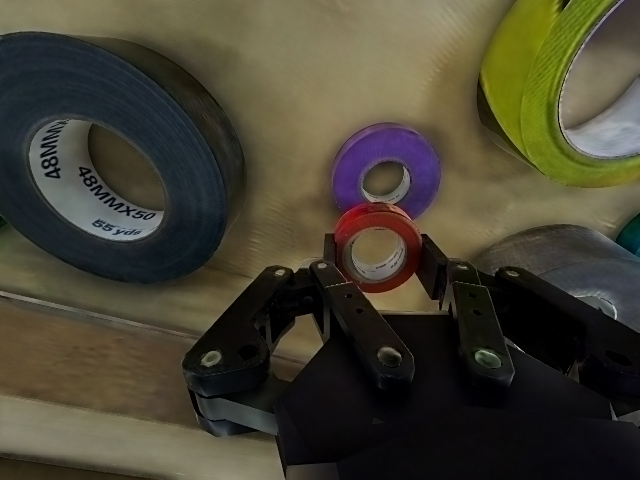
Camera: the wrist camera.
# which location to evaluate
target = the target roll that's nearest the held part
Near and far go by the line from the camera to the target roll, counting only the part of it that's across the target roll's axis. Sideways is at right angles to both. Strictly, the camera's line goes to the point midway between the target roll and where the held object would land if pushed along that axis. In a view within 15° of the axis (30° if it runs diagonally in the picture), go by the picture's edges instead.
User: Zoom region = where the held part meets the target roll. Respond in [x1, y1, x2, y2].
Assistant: [230, 40, 520, 330]
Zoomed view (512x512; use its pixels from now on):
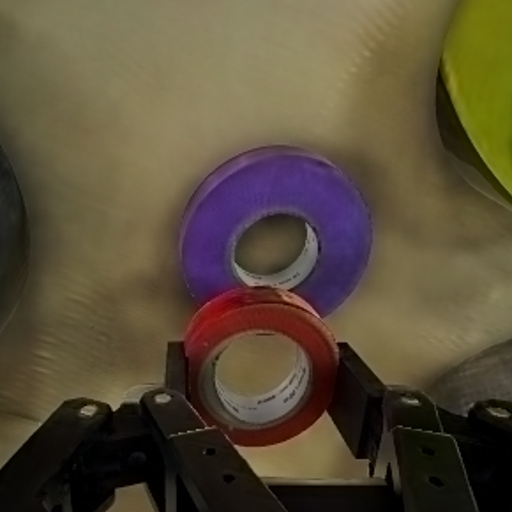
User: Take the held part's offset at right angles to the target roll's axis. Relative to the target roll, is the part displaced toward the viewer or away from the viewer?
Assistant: Away from the viewer
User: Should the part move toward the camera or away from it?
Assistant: toward
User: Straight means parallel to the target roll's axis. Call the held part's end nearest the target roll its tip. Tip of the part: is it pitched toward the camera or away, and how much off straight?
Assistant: Away, 7°
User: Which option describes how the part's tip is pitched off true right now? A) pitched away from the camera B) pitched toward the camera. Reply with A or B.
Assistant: A
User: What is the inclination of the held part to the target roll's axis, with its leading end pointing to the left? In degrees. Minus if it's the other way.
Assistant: 3
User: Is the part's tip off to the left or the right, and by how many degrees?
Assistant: The left, 3°
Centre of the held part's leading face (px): (252, 357)
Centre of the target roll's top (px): (276, 255)
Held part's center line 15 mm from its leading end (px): (259, 377)
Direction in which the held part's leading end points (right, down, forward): [0.02, -0.43, 0.90]
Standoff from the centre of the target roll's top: 38.7 mm
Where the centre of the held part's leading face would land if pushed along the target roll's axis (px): (240, 304)
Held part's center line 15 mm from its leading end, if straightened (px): (258, 382)
